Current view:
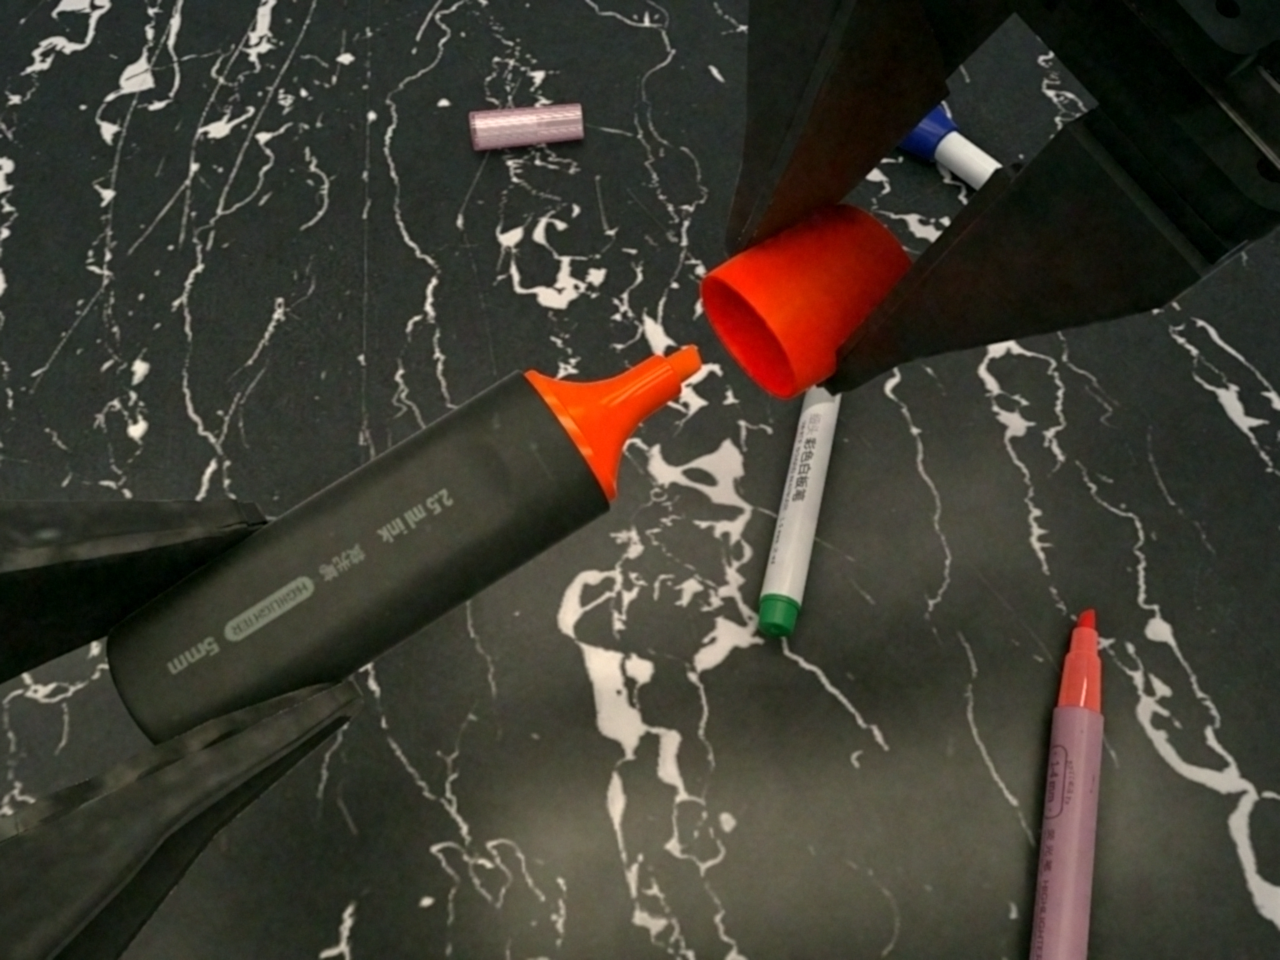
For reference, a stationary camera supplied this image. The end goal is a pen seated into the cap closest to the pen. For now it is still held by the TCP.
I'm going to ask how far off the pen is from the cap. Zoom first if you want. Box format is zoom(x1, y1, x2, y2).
zoom(550, 160, 910, 520)
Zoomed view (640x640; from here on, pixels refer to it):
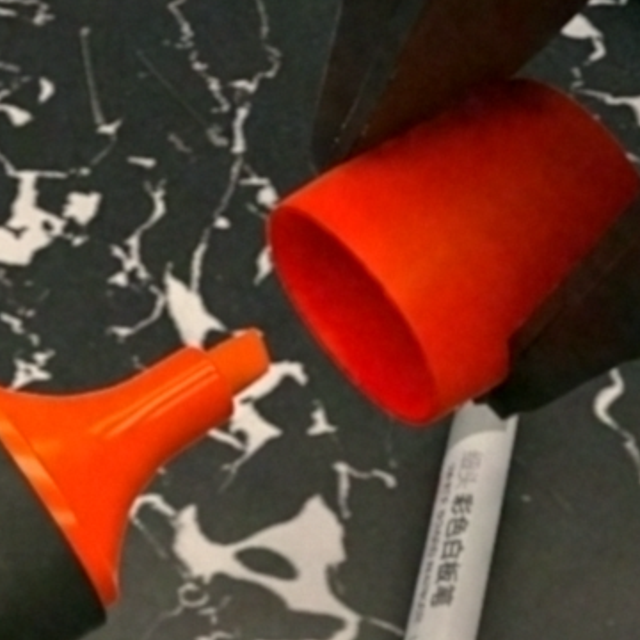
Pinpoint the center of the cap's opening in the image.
(349, 315)
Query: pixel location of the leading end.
(267, 345)
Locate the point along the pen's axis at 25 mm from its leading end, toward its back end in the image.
(44, 484)
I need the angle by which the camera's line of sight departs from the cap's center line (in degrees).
62°
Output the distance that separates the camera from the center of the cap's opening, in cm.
17.3 cm
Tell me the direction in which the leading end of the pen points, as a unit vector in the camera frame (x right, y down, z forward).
[0.82, -0.53, 0.19]
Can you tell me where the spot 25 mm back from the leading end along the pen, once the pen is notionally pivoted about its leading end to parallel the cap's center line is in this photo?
(49, 476)
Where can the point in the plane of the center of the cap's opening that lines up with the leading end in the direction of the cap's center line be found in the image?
(359, 290)
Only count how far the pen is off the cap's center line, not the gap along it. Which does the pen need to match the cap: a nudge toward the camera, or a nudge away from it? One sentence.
It needs a nudge away from the camera.
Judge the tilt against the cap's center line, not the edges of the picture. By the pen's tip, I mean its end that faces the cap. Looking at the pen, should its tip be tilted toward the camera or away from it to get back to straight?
away
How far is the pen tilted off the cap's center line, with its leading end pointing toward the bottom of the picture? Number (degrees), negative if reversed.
-1
